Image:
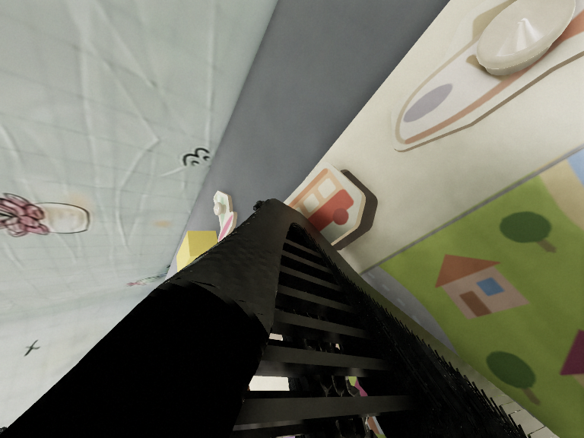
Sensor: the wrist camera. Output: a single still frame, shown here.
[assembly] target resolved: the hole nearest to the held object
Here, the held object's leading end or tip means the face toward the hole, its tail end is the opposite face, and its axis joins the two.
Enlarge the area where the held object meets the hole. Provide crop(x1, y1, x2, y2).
crop(250, 120, 470, 340)
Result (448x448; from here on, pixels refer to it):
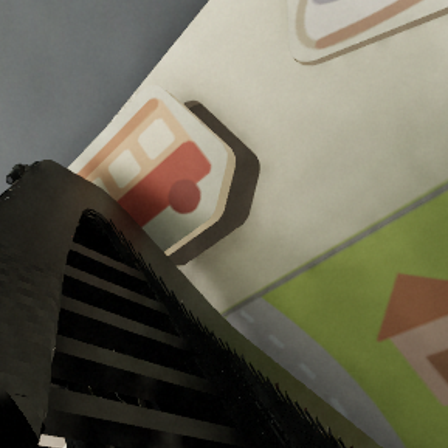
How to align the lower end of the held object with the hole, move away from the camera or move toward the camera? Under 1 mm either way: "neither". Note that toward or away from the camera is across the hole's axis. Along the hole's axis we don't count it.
neither
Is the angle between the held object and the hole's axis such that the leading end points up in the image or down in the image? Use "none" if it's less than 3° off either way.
none
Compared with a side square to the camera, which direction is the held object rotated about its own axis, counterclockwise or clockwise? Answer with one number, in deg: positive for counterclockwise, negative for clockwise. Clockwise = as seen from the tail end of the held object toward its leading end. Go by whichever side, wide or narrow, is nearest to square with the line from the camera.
35
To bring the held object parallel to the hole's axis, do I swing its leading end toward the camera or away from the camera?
Toward
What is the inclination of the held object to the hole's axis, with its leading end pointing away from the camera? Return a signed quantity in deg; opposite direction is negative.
8
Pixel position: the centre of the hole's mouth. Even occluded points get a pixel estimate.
(129, 230)
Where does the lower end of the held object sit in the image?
(94, 230)
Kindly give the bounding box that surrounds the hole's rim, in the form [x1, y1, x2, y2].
[49, 100, 258, 325]
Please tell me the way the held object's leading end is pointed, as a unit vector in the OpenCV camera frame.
[0.64, 0.07, 0.76]
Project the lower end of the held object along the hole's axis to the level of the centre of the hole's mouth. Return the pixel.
(127, 230)
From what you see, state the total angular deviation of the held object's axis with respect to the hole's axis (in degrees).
8°
